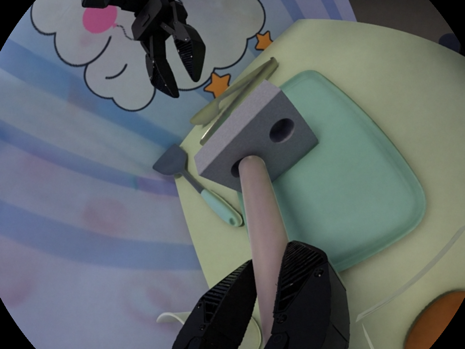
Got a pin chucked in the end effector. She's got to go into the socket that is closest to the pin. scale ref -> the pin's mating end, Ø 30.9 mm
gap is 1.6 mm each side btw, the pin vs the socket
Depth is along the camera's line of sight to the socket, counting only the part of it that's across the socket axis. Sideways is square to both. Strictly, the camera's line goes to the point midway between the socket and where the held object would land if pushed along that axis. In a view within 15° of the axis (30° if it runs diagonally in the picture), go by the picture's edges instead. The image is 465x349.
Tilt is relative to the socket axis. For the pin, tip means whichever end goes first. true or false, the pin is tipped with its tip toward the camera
false

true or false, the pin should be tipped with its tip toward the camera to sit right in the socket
true

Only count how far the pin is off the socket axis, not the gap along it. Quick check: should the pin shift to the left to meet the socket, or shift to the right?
It should shift to the left.

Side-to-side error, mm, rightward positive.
8.8 mm

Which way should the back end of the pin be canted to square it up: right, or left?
It should be canted right.

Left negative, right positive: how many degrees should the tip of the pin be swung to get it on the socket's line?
-10°

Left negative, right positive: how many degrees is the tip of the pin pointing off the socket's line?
10°
